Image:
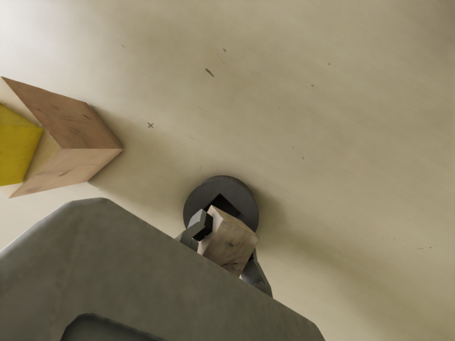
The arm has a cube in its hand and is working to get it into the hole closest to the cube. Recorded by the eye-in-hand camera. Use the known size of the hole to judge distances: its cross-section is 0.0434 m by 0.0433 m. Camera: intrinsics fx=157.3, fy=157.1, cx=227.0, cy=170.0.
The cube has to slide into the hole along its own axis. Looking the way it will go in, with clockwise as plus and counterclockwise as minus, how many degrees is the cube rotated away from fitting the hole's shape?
-11°
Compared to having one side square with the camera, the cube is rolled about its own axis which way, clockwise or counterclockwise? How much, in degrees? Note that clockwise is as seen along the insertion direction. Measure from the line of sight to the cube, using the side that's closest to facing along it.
28 degrees counterclockwise
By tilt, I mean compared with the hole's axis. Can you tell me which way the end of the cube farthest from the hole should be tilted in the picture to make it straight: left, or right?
Left
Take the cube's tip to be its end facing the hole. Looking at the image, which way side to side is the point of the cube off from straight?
Left
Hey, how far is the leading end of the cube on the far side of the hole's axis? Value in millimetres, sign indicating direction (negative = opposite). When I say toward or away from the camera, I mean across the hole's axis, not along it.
1
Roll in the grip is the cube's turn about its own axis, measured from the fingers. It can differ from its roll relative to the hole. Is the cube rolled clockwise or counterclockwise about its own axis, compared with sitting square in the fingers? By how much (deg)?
8 degrees counterclockwise
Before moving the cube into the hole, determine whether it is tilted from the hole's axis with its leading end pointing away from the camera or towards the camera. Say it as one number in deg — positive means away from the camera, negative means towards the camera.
9
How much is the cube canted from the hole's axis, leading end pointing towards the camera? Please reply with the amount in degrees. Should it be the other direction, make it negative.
-9
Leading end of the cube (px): [217, 229]
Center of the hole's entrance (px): [220, 217]
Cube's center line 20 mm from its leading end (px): [222, 239]
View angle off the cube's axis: 29 degrees
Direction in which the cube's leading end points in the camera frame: [-0.33, -0.07, 0.94]
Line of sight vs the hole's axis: 25 degrees
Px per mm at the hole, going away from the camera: 0.8
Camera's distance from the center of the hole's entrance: 20.2 cm
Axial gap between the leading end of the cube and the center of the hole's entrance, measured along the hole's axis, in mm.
Can't tell exactly from this far: about 15 to 36 mm. A closer look would help.
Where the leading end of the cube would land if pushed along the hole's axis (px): [220, 217]
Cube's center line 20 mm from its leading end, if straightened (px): [214, 240]
